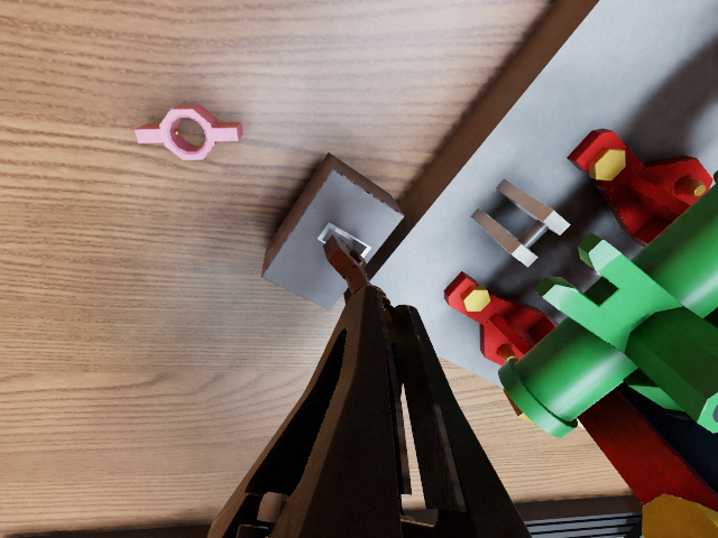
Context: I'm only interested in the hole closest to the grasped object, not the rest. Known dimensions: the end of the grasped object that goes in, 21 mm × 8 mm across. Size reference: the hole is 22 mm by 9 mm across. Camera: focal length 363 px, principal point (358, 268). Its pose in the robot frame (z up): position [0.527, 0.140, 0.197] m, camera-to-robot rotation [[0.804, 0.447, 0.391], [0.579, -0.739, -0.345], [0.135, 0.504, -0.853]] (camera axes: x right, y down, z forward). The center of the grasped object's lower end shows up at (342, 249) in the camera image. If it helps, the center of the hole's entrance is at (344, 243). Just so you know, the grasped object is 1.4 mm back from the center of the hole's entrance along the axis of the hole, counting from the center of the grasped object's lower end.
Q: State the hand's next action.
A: Tilt the grasped object's tail end 5° to the left and 6° away from the viewer, pivoting on its leading end. Turn it 8° anticlockwise, as seen from its tail end. Move the grasped object 2.0 mm to the right and 2.2 mm toward the viewer. Then push it straight in.

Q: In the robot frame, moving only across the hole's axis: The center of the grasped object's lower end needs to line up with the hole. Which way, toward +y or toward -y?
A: +y

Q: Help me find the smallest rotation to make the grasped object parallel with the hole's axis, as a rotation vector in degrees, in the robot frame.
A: [8, 0, 0]

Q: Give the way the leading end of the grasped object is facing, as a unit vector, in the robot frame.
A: [0.01, -0.14, -0.99]

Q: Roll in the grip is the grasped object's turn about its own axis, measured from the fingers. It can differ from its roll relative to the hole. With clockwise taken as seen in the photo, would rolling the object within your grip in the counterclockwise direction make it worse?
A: No

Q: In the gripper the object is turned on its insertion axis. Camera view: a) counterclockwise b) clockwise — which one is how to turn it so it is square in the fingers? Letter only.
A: a

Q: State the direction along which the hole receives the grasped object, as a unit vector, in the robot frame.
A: [0.00, 0.00, -1.00]

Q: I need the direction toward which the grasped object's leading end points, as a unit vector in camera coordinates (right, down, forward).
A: [-0.21, -0.39, 0.90]

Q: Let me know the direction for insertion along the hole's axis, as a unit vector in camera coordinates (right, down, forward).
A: [-0.13, -0.50, 0.85]

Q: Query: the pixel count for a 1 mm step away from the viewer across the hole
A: 1.8

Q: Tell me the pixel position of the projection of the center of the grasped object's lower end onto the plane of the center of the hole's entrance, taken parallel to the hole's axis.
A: (341, 248)

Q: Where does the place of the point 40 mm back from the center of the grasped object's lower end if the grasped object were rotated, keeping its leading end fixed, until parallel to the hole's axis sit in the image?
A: (351, 293)

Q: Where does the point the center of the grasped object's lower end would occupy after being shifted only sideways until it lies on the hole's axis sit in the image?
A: (345, 244)
